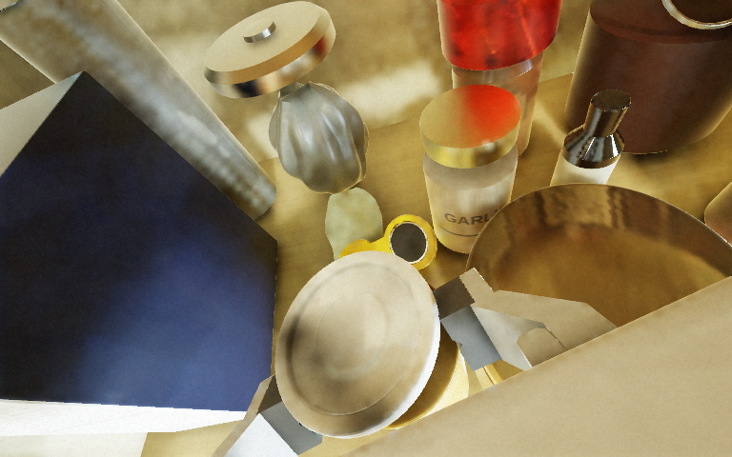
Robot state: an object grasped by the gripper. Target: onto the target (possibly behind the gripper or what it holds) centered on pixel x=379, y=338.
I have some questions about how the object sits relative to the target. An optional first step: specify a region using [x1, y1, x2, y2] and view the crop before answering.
[240, 167, 530, 457]
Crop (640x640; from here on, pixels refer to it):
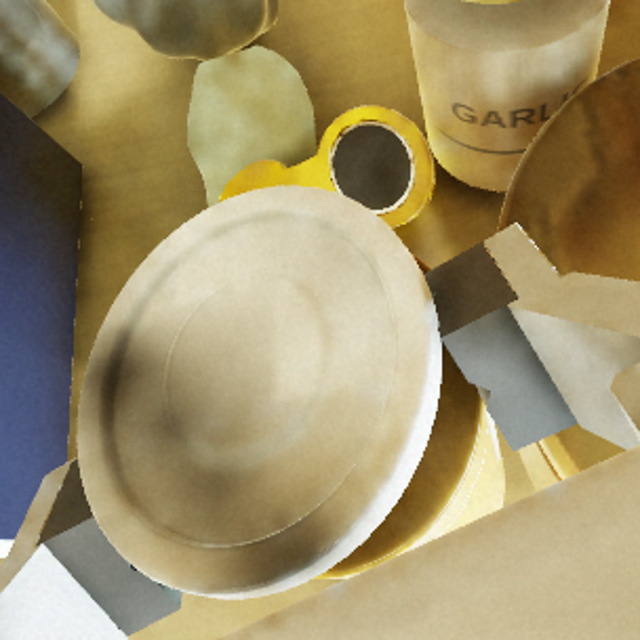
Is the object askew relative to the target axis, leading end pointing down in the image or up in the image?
down
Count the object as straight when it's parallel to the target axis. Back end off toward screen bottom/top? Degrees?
Toward screen top, 6.8°
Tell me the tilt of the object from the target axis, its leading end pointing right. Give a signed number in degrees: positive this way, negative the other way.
+11.1
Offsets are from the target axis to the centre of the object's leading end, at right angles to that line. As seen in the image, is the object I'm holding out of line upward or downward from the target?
downward
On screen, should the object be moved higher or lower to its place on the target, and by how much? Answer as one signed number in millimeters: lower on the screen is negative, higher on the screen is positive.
+1.4 mm
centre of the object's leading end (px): (253, 366)
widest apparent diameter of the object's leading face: 415 px
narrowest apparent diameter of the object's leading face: 326 px
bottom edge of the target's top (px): (312, 581)
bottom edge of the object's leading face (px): (234, 600)
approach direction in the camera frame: [0.30, 0.52, 0.80]
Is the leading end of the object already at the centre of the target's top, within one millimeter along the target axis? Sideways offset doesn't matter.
no
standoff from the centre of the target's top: 13.8 mm
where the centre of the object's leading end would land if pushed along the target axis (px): (284, 390)
